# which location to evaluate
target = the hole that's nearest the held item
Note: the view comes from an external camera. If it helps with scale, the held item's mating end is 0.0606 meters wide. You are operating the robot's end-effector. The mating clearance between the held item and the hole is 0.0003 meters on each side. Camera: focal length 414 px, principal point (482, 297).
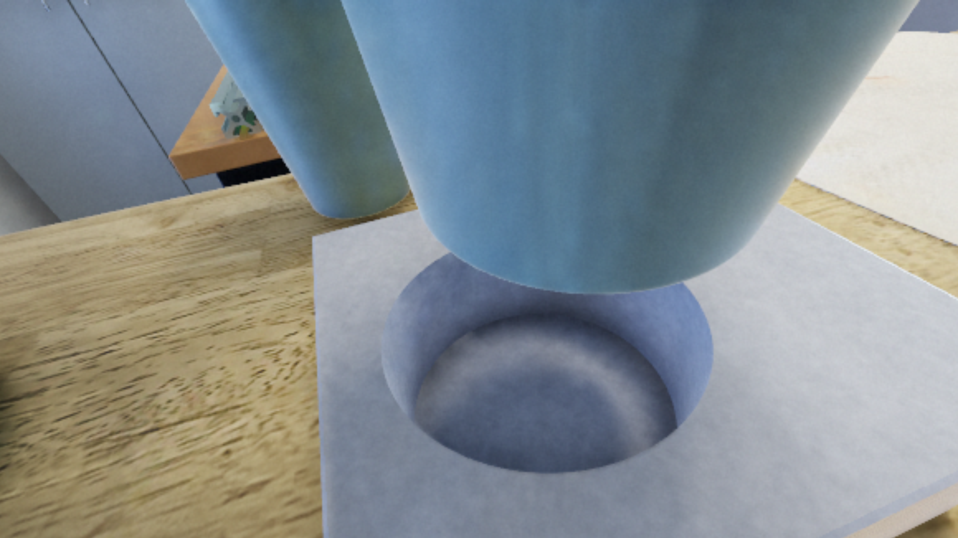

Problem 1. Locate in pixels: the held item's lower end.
(577, 193)
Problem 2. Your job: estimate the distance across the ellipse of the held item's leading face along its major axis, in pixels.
328
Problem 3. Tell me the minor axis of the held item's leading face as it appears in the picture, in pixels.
170
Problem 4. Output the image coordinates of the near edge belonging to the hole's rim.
(528, 472)
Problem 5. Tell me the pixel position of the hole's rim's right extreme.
(708, 322)
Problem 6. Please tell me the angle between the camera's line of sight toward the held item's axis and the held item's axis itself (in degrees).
60
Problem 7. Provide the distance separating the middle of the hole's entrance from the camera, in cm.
8.1 cm
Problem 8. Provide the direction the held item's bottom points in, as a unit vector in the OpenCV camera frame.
[0.07, 0.72, 0.69]
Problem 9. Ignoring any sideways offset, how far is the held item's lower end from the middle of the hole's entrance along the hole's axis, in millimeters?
22 mm
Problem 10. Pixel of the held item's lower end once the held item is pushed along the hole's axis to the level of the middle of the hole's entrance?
(572, 292)
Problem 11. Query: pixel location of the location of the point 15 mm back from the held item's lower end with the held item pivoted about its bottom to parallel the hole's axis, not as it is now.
(582, 99)
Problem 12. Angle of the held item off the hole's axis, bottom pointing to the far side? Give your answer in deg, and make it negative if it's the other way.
1
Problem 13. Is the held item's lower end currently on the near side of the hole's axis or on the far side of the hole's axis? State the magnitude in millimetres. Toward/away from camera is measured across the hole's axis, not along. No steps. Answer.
7 mm to the far side
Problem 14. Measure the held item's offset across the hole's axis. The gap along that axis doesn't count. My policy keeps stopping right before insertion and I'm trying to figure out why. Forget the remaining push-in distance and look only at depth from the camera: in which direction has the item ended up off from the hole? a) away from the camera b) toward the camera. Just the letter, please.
a
